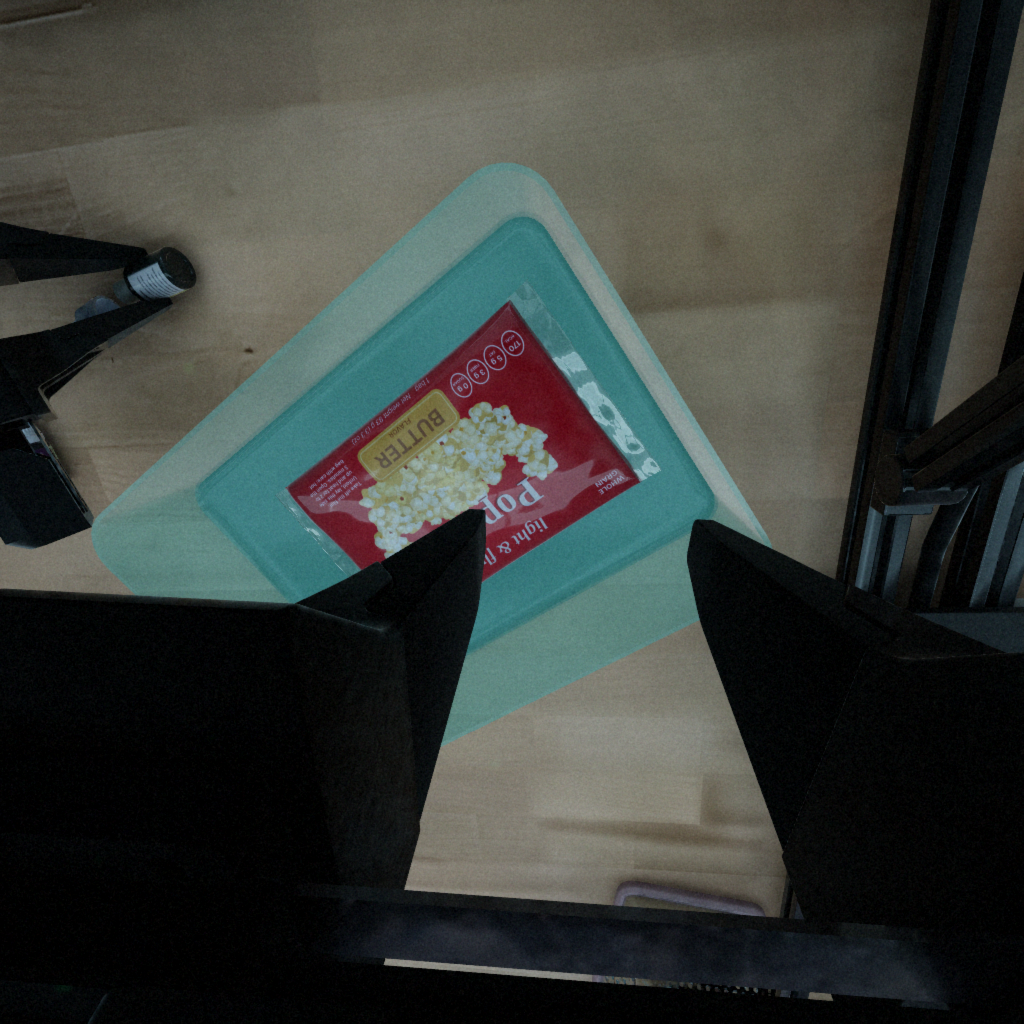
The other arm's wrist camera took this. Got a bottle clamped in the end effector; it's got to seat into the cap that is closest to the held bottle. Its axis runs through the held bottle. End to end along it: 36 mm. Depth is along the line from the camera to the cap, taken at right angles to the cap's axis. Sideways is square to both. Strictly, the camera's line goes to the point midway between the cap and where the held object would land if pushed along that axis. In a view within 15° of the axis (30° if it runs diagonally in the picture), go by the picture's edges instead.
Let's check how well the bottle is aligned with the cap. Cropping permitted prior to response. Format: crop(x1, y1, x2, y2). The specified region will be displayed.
crop(50, 230, 200, 380)
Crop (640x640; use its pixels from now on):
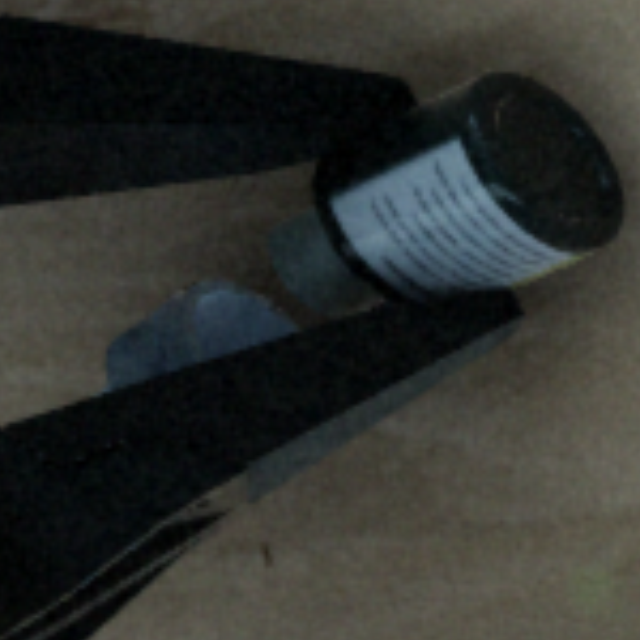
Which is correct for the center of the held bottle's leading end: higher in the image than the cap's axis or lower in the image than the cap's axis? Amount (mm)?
higher, 5.1 mm
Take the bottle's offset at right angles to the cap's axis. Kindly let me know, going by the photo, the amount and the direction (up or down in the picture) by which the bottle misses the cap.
Up, 5.1 mm
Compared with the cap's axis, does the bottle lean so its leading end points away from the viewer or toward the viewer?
away
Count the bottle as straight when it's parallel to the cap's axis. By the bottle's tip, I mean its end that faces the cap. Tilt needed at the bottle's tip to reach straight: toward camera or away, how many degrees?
Toward, 4.1°
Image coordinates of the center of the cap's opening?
(258, 354)
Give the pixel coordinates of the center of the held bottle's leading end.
(316, 269)
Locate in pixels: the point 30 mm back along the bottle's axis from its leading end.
(514, 177)
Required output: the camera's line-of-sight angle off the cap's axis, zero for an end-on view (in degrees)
50.2 deg
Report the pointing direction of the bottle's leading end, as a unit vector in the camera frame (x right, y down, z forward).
[-0.93, 0.22, 0.28]
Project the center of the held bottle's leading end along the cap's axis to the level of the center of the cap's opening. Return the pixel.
(234, 307)
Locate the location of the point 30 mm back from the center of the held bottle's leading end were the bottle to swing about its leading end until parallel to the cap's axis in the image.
(526, 173)
